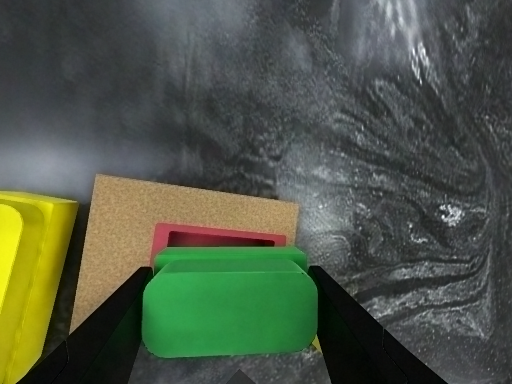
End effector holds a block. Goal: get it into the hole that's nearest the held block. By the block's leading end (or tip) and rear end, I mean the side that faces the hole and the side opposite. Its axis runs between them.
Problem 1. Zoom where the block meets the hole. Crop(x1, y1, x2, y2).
crop(100, 154, 330, 384)
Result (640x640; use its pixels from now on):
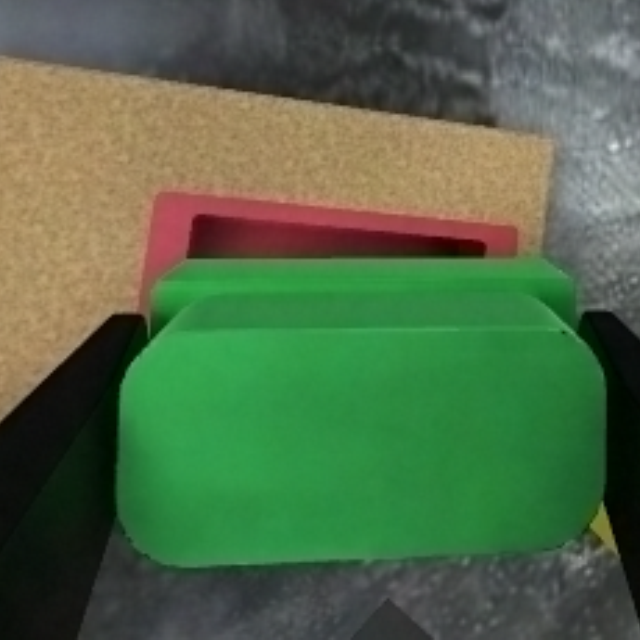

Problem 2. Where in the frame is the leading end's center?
[367, 349]

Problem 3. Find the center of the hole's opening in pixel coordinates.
[338, 304]

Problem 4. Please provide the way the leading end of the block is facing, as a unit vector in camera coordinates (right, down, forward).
[-0.10, 0.03, 0.99]

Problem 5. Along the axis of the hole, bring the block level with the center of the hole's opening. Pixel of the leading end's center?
[334, 304]

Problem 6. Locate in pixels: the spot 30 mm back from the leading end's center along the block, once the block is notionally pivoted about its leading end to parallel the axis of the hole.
[415, 417]

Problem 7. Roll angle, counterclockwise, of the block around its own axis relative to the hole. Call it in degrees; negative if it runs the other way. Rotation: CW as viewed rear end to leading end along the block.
7

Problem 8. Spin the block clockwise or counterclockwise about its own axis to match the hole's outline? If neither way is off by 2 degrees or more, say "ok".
clockwise

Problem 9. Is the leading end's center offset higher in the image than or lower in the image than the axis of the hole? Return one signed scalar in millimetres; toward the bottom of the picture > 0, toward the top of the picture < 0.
-0.2

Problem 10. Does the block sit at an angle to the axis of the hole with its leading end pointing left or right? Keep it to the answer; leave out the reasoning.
right

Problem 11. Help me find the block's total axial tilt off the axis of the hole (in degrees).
12 degrees
